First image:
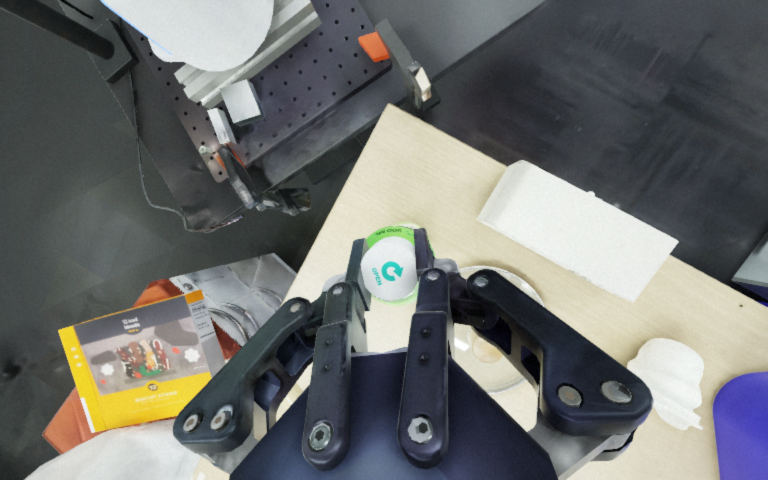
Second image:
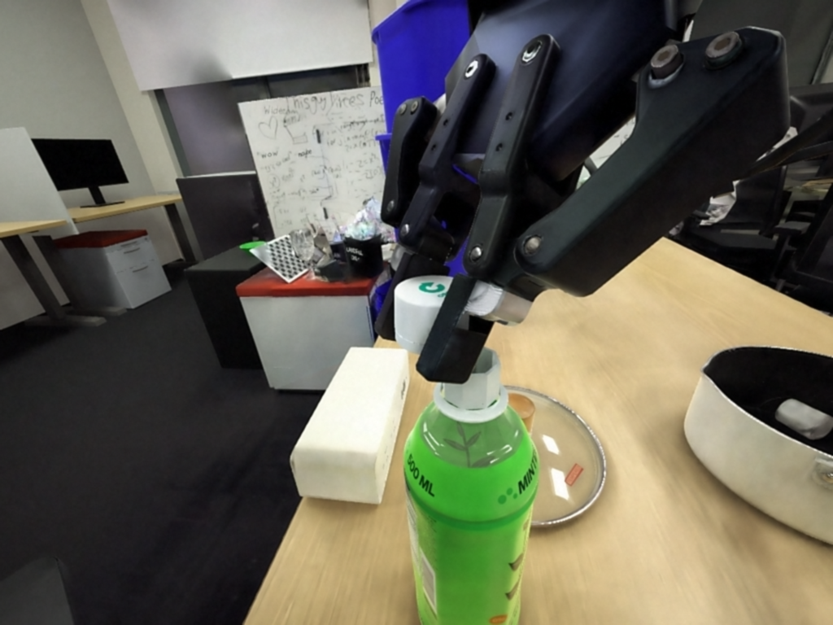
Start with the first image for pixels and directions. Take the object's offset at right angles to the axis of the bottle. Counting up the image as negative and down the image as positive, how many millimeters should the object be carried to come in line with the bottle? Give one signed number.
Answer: +14.5 mm

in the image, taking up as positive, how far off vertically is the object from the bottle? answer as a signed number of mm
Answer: +14.5 mm

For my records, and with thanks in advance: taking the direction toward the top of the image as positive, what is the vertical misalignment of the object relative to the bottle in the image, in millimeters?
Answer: +14.5 mm

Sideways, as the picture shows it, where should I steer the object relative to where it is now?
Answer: Further left

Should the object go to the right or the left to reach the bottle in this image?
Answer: The left

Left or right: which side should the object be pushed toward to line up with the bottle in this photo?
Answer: left

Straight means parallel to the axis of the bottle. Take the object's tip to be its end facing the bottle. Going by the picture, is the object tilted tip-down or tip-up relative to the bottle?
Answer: tip-up

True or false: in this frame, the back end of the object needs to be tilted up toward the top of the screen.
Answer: True

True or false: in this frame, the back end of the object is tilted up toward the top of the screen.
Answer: False
